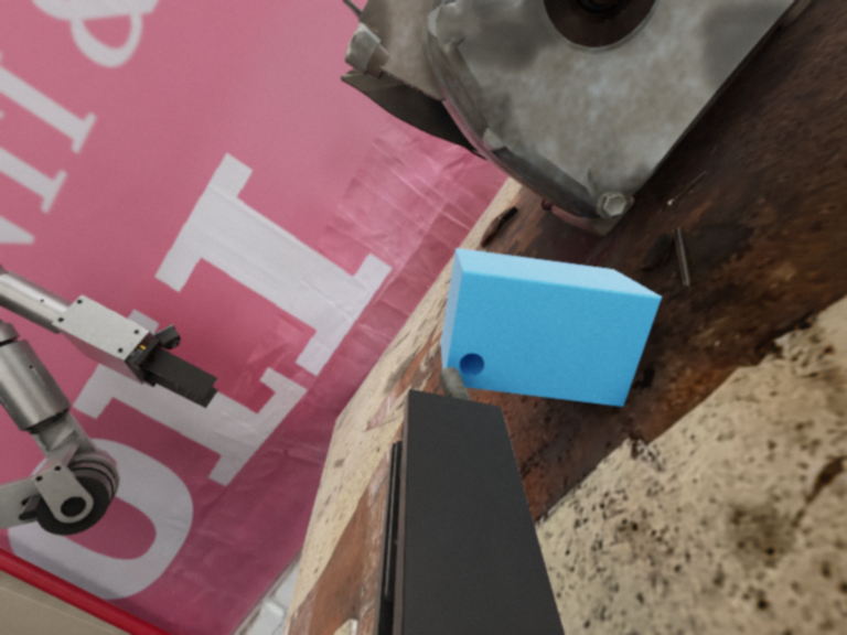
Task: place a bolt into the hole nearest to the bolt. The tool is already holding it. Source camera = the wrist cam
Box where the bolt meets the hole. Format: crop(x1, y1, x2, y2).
crop(390, 300, 510, 420)
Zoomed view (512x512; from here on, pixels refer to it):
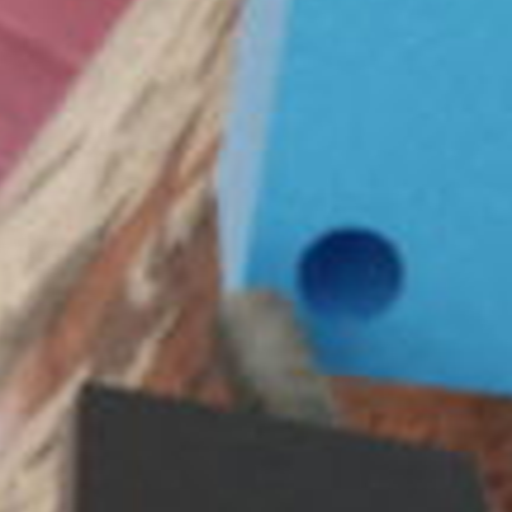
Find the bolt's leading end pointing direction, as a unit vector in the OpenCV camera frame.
[-0.20, -0.51, 0.84]
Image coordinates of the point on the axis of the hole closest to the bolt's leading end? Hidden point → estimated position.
(355, 300)
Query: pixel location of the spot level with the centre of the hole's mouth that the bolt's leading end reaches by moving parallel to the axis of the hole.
(249, 294)
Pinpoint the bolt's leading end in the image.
(251, 320)
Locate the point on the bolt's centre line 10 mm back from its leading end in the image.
(281, 394)
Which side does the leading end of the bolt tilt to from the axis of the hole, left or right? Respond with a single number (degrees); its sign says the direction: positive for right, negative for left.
-10
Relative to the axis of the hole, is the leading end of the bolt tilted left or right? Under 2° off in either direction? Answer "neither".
Left
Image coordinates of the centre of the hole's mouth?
(350, 275)
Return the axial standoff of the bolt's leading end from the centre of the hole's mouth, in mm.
5 mm
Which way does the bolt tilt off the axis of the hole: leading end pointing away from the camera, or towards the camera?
Towards
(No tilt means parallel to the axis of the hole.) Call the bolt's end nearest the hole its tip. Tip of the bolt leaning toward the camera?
Yes
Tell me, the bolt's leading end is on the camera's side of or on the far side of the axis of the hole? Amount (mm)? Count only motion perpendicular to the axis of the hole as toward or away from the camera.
0 mm
